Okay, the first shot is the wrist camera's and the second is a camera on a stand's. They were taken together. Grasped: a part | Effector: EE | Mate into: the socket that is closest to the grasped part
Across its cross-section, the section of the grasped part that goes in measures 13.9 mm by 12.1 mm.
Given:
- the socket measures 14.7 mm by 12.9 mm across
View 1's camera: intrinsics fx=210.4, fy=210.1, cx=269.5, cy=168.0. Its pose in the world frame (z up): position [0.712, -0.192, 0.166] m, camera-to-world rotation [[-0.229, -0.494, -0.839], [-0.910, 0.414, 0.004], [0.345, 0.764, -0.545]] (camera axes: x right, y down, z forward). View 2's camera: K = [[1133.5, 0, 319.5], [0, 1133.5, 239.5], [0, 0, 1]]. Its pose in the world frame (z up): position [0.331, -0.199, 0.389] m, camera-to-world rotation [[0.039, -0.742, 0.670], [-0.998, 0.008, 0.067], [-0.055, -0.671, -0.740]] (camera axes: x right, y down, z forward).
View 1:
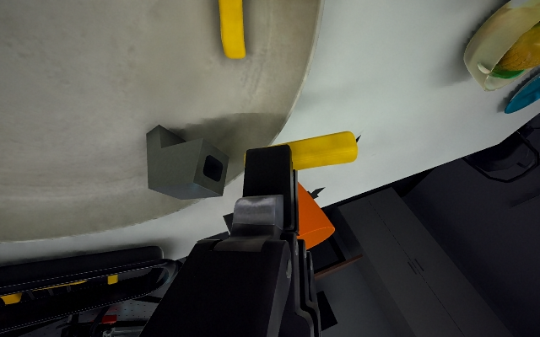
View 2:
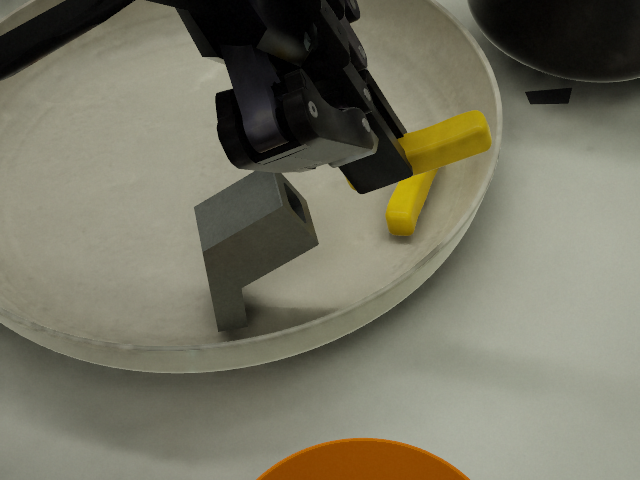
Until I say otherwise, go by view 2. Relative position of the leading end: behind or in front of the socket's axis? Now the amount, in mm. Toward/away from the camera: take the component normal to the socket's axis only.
in front, 0.6 mm

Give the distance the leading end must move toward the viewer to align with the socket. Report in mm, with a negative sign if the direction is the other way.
-0.6

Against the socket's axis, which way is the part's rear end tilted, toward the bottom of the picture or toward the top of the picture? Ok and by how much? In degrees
down, 12 deg

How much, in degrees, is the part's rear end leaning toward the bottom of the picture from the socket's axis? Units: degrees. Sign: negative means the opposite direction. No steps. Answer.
+12

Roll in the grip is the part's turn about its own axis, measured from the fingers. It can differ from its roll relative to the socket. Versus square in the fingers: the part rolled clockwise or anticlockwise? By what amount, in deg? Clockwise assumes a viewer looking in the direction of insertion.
clockwise, 1 deg

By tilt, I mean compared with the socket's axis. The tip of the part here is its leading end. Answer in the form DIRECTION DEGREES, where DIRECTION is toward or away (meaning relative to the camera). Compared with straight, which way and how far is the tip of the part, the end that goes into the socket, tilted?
away 3
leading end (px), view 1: (246, 164)
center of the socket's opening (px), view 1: (213, 168)
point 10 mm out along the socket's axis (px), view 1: (227, 166)
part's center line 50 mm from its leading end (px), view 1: (347, 147)
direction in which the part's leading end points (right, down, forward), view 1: [-0.96, 0.15, 0.24]
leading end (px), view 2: (345, 173)
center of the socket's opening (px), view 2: (295, 203)
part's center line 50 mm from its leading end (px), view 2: (477, 131)
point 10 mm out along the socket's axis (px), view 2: (318, 189)
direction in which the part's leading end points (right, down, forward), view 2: [-0.92, 0.28, 0.28]
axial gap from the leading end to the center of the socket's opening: 21.9 mm
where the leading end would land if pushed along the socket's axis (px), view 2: (294, 203)
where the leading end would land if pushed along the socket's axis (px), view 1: (213, 169)

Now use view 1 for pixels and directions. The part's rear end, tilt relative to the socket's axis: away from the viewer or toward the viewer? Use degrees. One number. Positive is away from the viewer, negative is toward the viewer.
+12

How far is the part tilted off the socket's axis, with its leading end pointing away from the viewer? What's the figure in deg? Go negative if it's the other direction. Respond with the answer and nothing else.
-12
